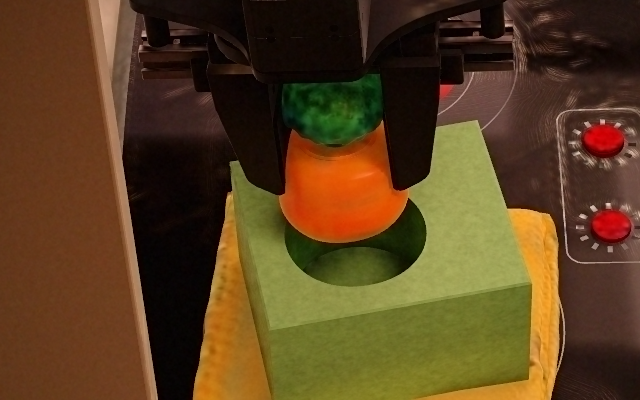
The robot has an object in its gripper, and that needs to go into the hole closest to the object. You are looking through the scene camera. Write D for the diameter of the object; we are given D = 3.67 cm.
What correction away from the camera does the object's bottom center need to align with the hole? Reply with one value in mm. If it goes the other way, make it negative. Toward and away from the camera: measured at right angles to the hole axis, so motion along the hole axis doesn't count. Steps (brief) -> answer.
Bottom at (345, 208), hole at (355, 232)
Gap along the axis ≈ 3.2 mm
Pushed straight in, it lands at (346, 216)
Its miss has a component of 17.2 px away from the camera
Scale that way ≈ 2.63 px/mm
Offset = 17.2 / 2.63 = 6.5 mm
=> -6.5
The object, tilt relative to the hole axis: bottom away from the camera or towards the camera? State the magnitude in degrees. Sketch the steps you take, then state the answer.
If it were straight, the object would be seen about 42° from end-on
It's seen about 53° from end-on
Its upper end leans 53 - 42 = 11° away from the camera, so its bottom points towards the camera
=> 11 degrees towards
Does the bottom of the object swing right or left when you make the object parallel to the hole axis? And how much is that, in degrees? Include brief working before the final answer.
Bottom at (345, 208)
30 mm back along its center line: (335, 122)
If it were straight, that would be at (342, 135)
The difference has a component of 6.0 px left
At about 3.63 px/mm, that's 6.0 / 3.63 = 1.7 mm
Its upper end leans asin(1.7 / 30) = 3° that way, so its bottom points right
=> 3 degrees left
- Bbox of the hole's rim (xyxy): [284, 180, 426, 286]
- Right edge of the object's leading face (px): (405, 203)
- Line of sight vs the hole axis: 42 degrees
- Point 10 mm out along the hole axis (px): (354, 209)
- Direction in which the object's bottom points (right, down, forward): [0.10, 0.79, 0.60]
